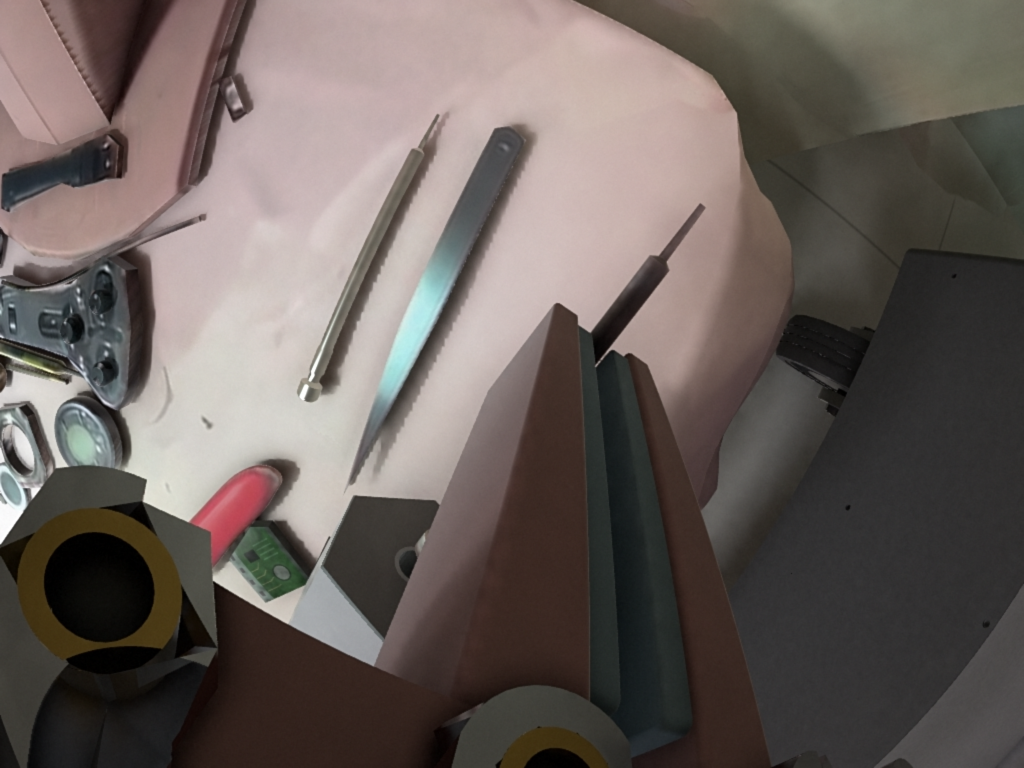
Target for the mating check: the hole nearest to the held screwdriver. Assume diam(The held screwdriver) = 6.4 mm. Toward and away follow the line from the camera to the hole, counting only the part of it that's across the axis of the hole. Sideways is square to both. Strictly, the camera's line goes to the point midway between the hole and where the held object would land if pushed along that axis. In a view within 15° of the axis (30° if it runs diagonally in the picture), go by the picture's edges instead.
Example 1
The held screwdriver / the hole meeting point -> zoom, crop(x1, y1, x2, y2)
crop(350, 510, 450, 610)
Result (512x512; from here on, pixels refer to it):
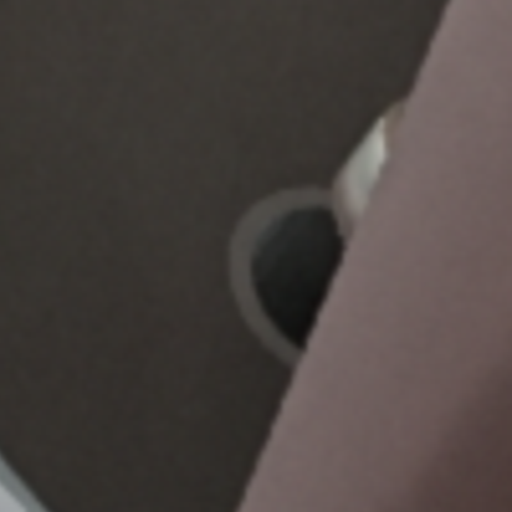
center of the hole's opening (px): [338, 287]
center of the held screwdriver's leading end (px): [392, 234]
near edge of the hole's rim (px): [290, 344]
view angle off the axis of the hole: 39°
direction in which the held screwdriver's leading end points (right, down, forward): [-0.57, 0.76, 0.32]
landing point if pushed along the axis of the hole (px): [346, 289]
